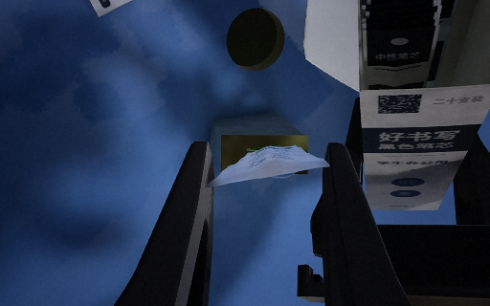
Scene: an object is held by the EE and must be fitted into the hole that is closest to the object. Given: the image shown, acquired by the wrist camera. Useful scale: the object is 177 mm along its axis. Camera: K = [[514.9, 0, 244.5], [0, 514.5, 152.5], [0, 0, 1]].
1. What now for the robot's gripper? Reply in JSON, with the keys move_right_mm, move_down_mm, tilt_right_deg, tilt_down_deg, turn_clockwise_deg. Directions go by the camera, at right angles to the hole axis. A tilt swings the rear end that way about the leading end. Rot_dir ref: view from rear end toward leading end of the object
{"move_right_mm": 0.6, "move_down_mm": 0.4, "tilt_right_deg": 1, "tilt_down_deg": 0, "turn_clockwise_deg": 0}
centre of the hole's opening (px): (272, 148)
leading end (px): (272, 149)
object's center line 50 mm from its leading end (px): (271, 152)
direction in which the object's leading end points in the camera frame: [0.06, -0.04, 1.00]
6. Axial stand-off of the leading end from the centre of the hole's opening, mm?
Hard to tell when looking along the axis: about 2 to 33 mm. A look from the side would settle it.
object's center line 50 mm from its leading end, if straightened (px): (273, 152)
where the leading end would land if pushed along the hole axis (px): (271, 147)
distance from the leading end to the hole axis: 1 mm
